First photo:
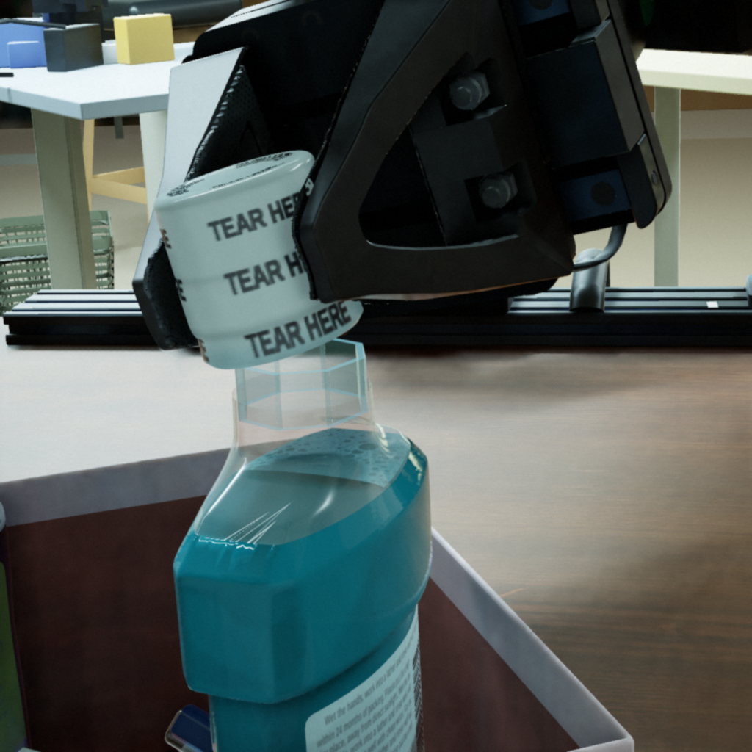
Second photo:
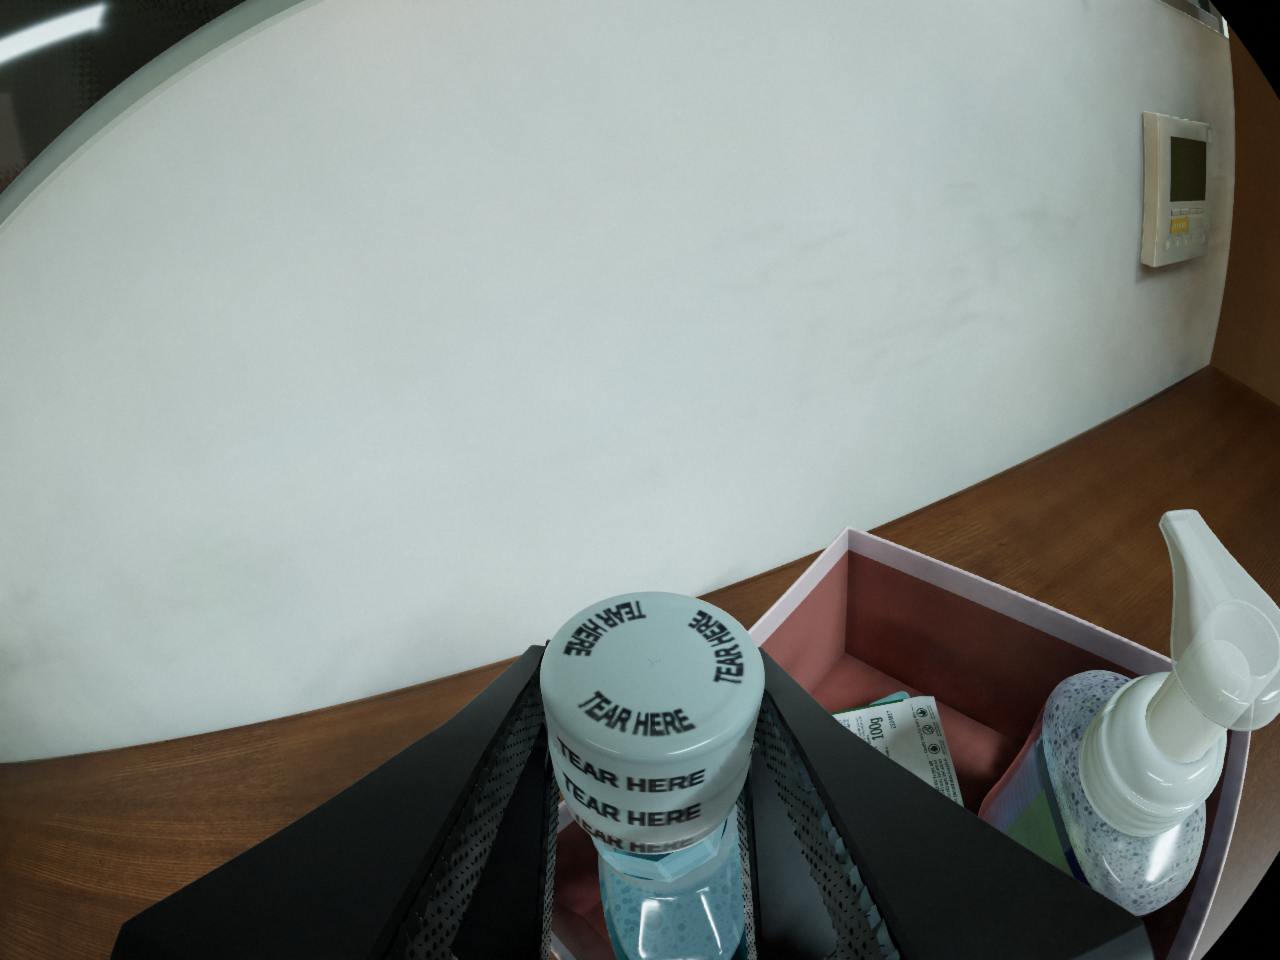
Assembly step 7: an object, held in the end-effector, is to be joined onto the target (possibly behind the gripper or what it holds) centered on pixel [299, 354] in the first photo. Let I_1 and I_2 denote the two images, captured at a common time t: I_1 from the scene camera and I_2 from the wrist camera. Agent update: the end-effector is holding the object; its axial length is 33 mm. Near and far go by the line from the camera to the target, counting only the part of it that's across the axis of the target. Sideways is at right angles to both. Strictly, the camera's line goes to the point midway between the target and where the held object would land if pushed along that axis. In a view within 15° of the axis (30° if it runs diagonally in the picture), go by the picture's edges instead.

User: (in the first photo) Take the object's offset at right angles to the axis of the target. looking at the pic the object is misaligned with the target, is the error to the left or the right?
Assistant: to the left
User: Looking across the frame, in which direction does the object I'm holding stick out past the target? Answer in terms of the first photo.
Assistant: To the left.
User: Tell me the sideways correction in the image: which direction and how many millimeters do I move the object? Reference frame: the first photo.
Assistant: Right, 2.6 mm
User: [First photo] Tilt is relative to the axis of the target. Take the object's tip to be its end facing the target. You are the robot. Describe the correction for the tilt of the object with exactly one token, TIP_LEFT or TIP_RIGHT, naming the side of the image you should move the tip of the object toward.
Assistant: TIP_LEFT
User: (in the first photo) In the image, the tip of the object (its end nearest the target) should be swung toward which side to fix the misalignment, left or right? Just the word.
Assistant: left
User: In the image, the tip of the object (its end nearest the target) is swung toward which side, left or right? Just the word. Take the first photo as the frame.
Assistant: right
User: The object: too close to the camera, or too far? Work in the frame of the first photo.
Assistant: Too close
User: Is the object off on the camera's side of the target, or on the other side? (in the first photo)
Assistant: the camera's side
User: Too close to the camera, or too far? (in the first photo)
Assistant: Too close.
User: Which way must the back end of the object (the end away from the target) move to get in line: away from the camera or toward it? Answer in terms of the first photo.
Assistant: Toward it
